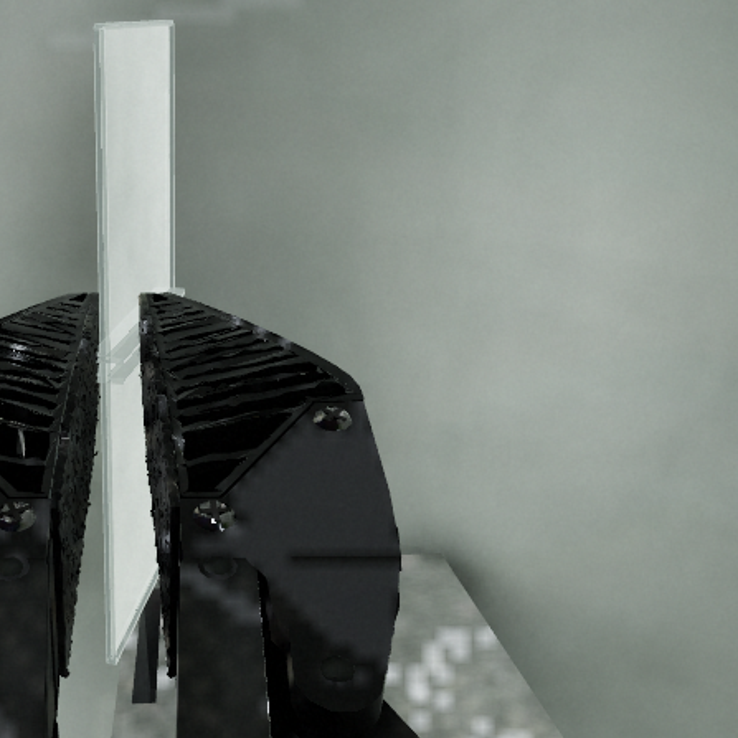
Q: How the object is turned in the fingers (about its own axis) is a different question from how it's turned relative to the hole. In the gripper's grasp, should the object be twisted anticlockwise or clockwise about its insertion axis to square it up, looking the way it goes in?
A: Anticlockwise
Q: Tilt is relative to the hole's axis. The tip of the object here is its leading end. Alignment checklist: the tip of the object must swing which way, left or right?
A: right
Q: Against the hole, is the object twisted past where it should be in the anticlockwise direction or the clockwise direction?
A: clockwise
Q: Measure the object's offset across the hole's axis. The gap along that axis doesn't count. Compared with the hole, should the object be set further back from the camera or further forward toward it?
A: Further forward
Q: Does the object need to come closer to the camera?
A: Yes.
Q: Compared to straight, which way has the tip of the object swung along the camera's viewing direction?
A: Away from the camera
